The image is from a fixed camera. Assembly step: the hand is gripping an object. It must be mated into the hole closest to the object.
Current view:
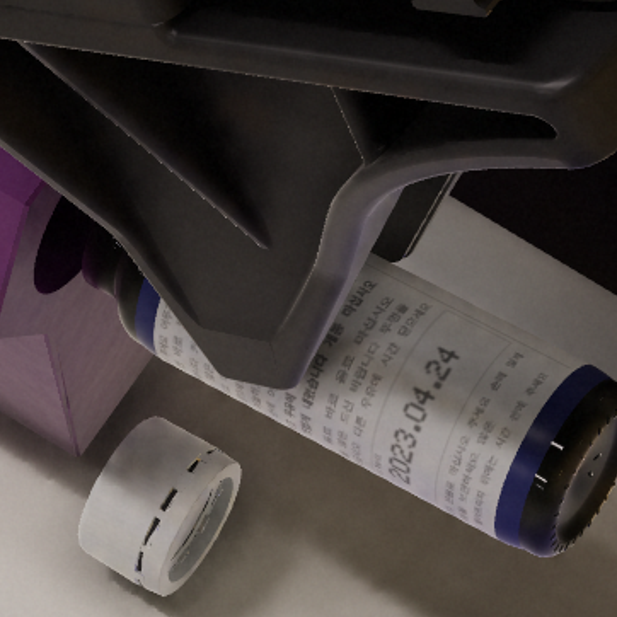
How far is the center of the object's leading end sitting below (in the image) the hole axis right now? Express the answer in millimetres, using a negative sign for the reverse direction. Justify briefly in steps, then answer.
Leading end at [118, 229], hole at [91, 205]
Gap along the axis ≈ 4.0 mm
Pushed straight in, it lands at [92, 214]
Its miss has a component of 7.2 px down in the image
Scale that way ≈ 7.81 px/mm
Offset = 7.2 / 7.81 = 0.9 mm
Answer: 0.9
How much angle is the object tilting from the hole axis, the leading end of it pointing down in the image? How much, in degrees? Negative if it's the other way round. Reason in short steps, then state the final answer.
Leading end at [118, 229]
50 mm back along its center line: [451, 403]
If it were straight, that would be at [451, 423]
The difference has a component of 17.8 px up in the image
At about 8.1 px/mm, that's 17.8 / 8.1 = 2.2 mm
Its back end leans asin(2.2 / 50) = 3° that way, so its leading end points down in the image
Answer: 3
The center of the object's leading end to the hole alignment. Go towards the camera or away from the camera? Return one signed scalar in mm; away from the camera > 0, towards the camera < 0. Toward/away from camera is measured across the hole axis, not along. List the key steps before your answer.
Leading end at [118, 229], hole at [91, 205]
Gap along the axis ≈ 4.0 mm
Pushed straight in, it lands at [92, 214]
Its miss has a component of 5.0 px away from the camera
Scale that way ≈ 2.33 px/mm
Offset = 5.0 / 2.33 = 2.1 mm
Answer: -2.1
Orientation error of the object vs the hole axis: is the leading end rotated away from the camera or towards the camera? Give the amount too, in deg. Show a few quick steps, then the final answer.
If it were straight, the object would be seen about 73° from end-on
It's seen about 68° from end-on
Its back end leans 73 - 68 = 5° towards the camera, so its leading end points away from the camera
Answer: away, 5 deg
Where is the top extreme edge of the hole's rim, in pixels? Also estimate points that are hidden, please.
[143, 117]
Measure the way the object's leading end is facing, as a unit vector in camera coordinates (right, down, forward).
[-0.81, -0.43, 0.40]
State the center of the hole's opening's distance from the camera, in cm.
50.6 cm
